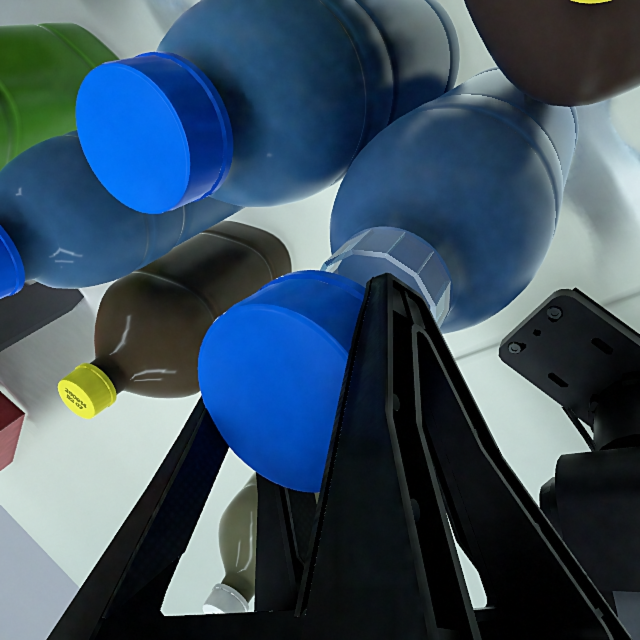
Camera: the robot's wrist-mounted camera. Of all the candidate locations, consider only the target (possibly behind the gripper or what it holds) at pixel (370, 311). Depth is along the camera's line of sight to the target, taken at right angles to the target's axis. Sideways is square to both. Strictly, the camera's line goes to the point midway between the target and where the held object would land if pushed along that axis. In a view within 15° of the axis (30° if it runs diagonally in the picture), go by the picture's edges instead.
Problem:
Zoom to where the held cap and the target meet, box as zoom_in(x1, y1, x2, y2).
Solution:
zoom_in(160, 150, 510, 500)
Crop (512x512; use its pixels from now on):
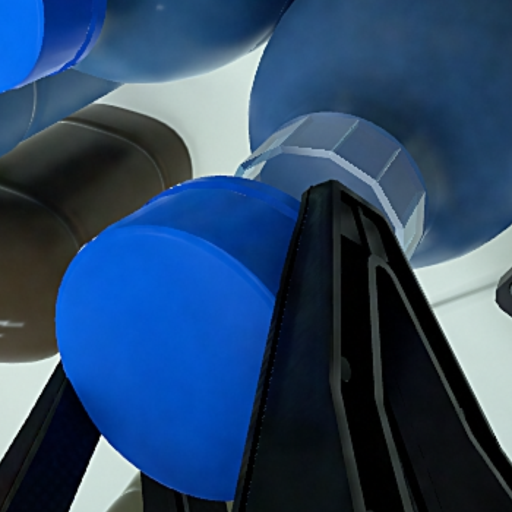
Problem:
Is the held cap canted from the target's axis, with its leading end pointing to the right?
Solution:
Yes
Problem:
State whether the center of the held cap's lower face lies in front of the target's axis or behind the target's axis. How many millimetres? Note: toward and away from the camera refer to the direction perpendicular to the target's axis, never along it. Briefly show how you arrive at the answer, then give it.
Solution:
Leading end at (239, 313), target at (308, 236)
Gap along the axis ≈ 29.7 mm
Pushed straight on, it lands at (309, 224)
Its miss has a component of 10.6 px toward the viewer
Scale that way ≈ 4.42 px/mm
Offset = 10.6 / 4.42 = 2.4 mm
Answer: 2.4 mm in front
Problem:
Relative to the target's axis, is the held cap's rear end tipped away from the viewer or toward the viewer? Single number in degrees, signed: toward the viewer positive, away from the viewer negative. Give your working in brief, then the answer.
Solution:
Leading end at (239, 313)
10 mm back along its center line: (206, 342)
If it were straight, that would be at (209, 351)
The difference has a component of 4.9 px toward the viewer
At about 4.78 px/mm, that's 4.9 / 4.78 = 1.0 mm
Its rear end leans asin(1.0 / 10) = 6° that way, so its leading end points away from the viewer
Answer: 6
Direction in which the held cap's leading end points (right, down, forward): [0.48, -0.34, 0.81]
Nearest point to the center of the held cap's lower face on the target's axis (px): (238, 326)
